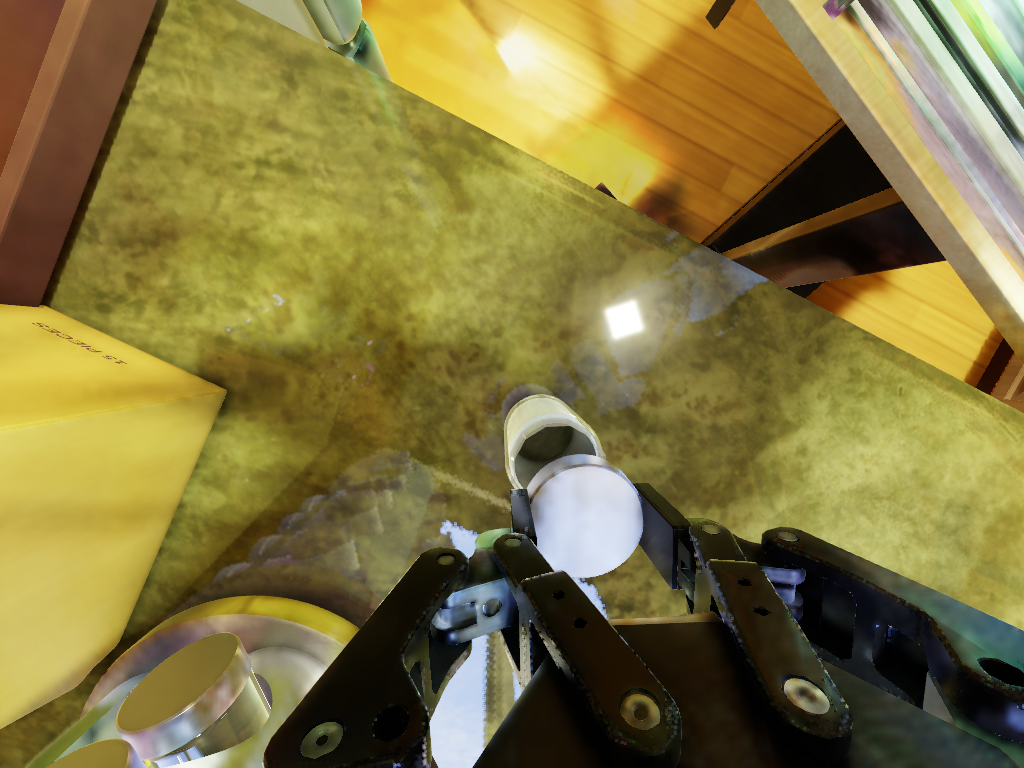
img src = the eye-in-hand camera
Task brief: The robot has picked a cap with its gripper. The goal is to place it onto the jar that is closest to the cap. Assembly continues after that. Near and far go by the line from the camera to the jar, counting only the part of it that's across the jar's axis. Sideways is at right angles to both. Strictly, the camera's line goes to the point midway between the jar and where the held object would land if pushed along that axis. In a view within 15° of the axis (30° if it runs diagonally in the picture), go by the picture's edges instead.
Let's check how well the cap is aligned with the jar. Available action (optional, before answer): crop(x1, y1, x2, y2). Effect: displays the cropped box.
crop(410, 360, 720, 670)
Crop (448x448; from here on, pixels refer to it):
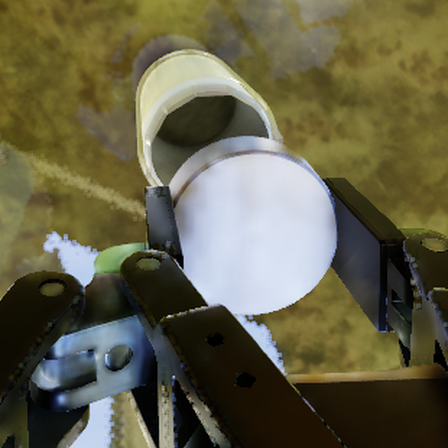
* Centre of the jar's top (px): (214, 158)
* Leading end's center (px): (243, 214)
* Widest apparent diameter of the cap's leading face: 165 px
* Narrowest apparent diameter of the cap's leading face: 154 px
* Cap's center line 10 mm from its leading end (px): (251, 229)
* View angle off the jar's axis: 19°
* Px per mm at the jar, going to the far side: 3.5
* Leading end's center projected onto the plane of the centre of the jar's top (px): (241, 210)
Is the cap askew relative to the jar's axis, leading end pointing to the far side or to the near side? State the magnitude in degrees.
0°
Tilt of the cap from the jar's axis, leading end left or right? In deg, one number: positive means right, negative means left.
0
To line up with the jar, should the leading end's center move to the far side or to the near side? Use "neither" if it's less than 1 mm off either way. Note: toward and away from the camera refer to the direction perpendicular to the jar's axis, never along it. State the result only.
Near side
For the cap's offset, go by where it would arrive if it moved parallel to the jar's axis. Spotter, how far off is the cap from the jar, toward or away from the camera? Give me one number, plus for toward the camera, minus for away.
-17 mm
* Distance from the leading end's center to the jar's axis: 17 mm
